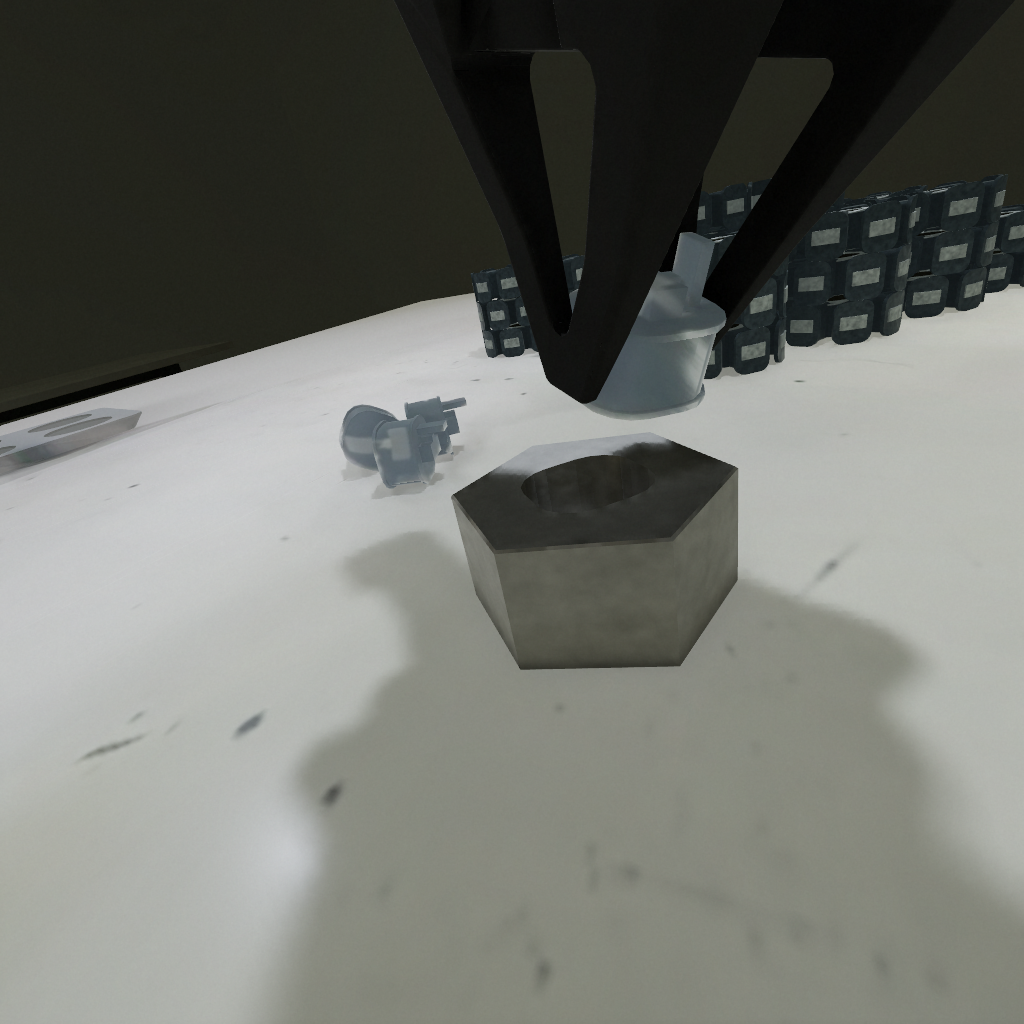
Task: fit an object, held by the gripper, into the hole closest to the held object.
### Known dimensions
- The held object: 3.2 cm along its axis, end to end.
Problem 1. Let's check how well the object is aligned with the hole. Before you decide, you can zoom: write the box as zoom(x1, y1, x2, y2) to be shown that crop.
zoom(430, 260, 820, 650)
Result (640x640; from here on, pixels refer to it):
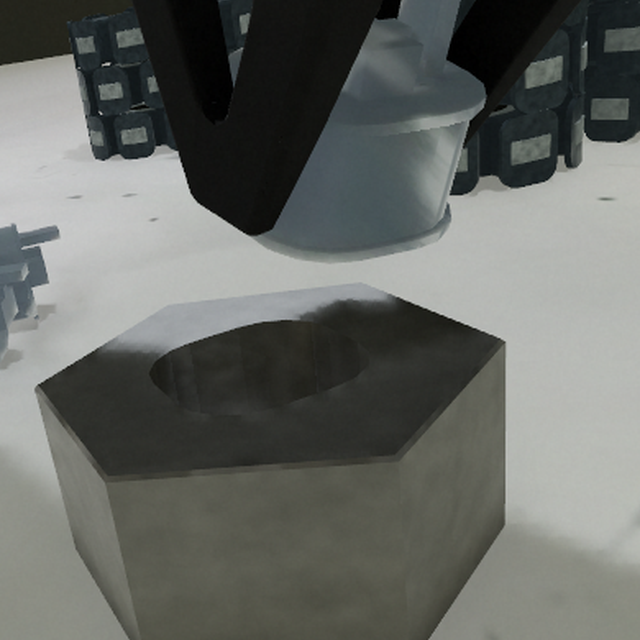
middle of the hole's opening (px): (255, 363)
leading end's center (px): (329, 205)
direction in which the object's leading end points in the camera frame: [-0.02, 0.75, 0.66]
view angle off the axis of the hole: 66°
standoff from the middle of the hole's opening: 24.8 mm
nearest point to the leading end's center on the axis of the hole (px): (236, 216)
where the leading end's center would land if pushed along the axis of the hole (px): (341, 357)

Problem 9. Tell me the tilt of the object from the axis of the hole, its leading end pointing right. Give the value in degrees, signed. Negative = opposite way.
-13

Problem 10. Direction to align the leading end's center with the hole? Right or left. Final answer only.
left

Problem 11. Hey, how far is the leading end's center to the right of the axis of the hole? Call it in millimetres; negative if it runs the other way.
13.8

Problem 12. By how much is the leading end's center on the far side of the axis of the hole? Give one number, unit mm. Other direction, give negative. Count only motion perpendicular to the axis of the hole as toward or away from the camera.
-1.6

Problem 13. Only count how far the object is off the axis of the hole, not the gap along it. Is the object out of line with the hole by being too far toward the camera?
Yes

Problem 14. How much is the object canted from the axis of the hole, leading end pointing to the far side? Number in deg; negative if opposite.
14

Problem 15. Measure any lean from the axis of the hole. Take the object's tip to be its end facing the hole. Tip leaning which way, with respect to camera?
Away from the camera.
